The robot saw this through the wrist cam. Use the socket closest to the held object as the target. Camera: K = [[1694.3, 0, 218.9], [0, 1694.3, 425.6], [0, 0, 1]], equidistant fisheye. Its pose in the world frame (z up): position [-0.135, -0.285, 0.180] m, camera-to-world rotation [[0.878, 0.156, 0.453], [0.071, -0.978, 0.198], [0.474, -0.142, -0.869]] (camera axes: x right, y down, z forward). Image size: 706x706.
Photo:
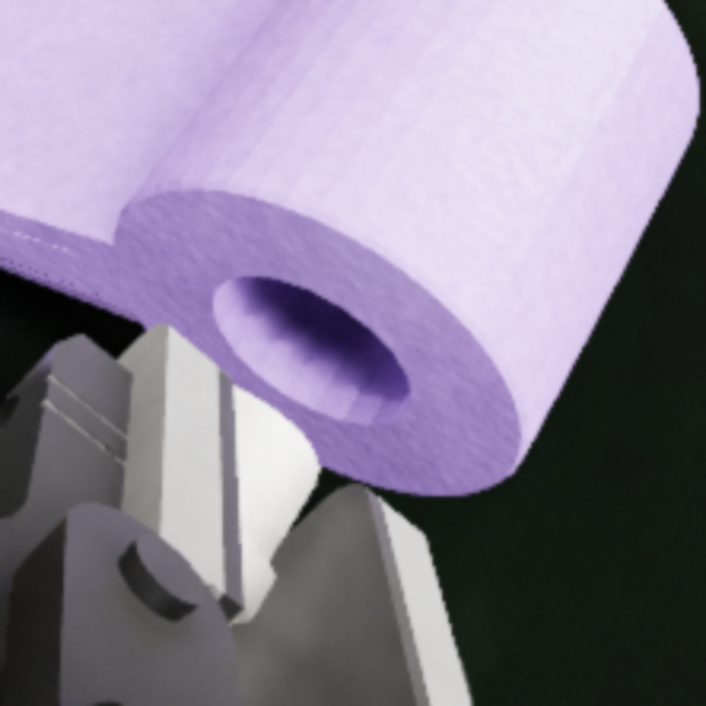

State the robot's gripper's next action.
Move the held object 1.3 mm right and 1.1 mm farther from the camera. Then slide it straight in.
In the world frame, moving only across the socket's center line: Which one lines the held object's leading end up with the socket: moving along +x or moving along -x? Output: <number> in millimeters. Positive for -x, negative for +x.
-1.4
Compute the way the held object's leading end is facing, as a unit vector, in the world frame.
[0.48, 0.88, 0.02]
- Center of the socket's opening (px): [310, 353]
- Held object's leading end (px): [245, 427]
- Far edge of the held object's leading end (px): [228, 455]
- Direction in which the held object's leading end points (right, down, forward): [0.50, -0.78, 0.37]
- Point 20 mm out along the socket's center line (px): [196, 533]
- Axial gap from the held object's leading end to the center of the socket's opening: 9.9 mm
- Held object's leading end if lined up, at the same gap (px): [255, 440]
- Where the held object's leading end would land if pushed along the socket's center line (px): [301, 340]
